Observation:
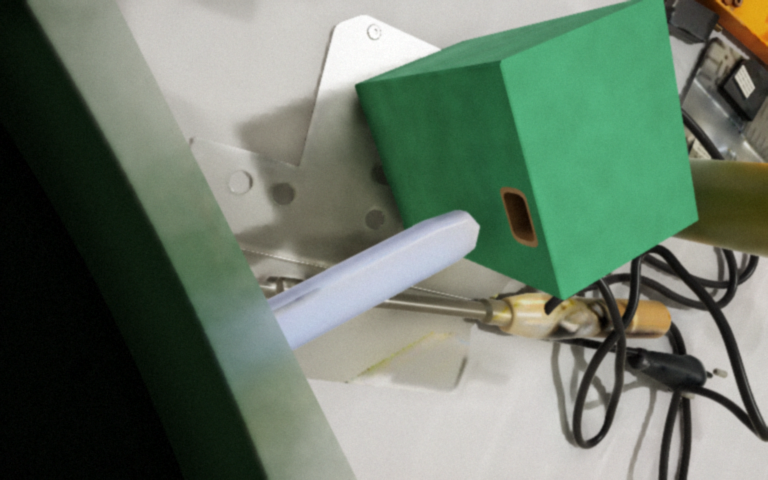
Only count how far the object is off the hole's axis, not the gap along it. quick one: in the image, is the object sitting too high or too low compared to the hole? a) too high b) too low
a

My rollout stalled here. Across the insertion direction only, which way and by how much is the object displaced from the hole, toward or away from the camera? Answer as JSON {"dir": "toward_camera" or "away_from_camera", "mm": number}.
{"dir": "away_from_camera", "mm": 8}

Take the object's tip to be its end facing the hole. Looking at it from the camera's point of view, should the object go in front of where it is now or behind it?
front

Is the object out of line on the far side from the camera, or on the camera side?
On the far side from the camera, 8 mm.
